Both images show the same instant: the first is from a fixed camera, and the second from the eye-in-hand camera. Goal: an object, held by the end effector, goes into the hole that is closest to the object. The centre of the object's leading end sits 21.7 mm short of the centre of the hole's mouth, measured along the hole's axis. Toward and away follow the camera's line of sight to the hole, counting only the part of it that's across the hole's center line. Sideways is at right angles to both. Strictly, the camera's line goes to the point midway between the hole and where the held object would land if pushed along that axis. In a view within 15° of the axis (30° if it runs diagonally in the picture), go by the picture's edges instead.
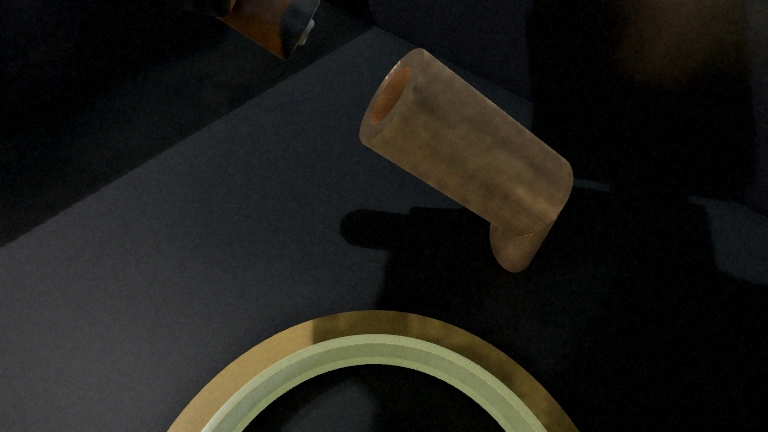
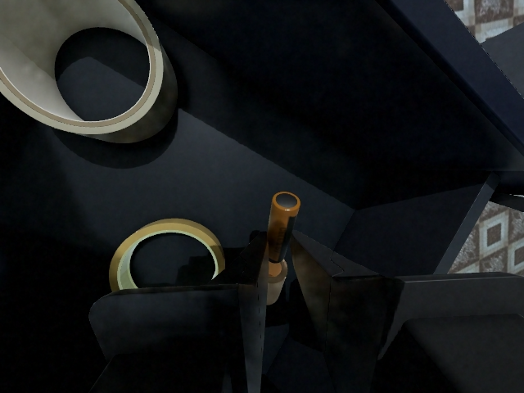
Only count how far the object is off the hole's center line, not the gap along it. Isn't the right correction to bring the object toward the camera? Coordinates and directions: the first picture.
No

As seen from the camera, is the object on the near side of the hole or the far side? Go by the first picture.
near

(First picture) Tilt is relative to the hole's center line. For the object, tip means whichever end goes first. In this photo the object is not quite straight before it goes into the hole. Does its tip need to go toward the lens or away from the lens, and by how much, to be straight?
Away from the lens, 2°
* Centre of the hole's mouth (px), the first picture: [389, 95]
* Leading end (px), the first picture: [308, 34]
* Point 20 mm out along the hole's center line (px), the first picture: [313, 43]
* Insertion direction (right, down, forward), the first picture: [0.80, 0.44, 0.40]
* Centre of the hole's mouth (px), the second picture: [271, 267]
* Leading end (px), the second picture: [274, 254]
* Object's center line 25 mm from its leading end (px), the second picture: [279, 232]
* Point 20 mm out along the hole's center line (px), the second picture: [274, 253]
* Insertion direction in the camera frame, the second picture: [-0.06, 0.73, 0.68]
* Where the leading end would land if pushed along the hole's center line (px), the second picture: [271, 269]
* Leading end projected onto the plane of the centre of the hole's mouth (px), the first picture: [393, 93]

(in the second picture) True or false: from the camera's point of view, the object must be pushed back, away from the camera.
True
